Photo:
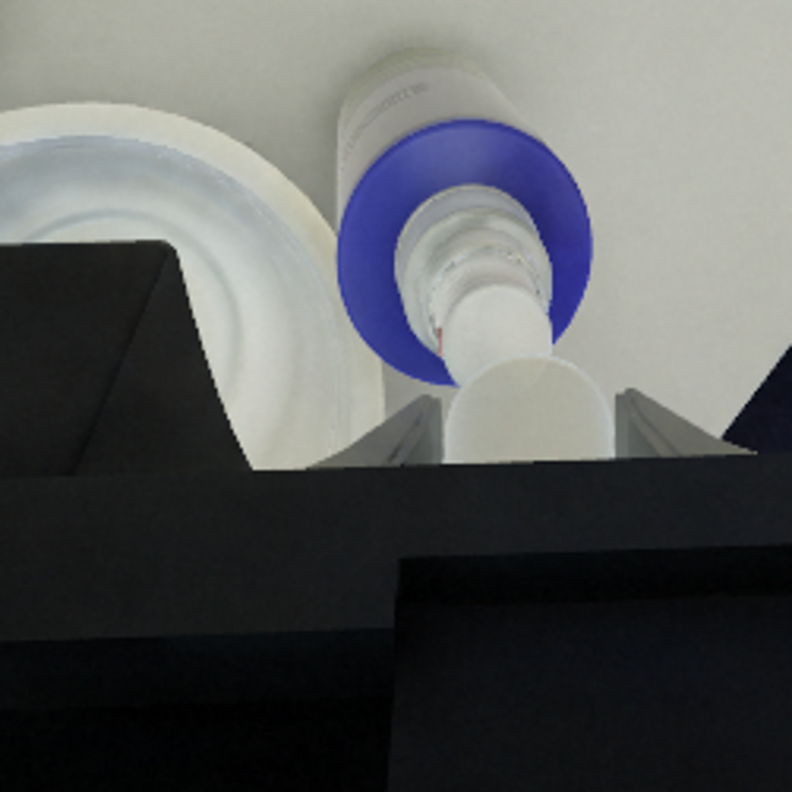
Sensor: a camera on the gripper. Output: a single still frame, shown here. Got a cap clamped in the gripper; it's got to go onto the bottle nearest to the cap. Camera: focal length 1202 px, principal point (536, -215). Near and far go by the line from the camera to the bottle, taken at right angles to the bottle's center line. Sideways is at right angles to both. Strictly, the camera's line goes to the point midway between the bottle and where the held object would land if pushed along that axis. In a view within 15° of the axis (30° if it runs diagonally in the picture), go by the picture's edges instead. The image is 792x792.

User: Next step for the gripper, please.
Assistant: Tilt the cap's rear end 10 deg to the right and 4 deg toward the viewer, pivoting on its leading end. Shift the cap 2.1 mm toward the viewer. Then guide it straight on.
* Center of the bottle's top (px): (498, 343)
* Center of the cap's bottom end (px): (529, 436)
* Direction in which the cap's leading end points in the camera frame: [-0.02, -0.02, 1.00]
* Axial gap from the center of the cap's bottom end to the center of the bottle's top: 28.9 mm
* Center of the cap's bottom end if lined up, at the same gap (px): (527, 419)
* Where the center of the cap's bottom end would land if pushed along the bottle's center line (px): (500, 357)
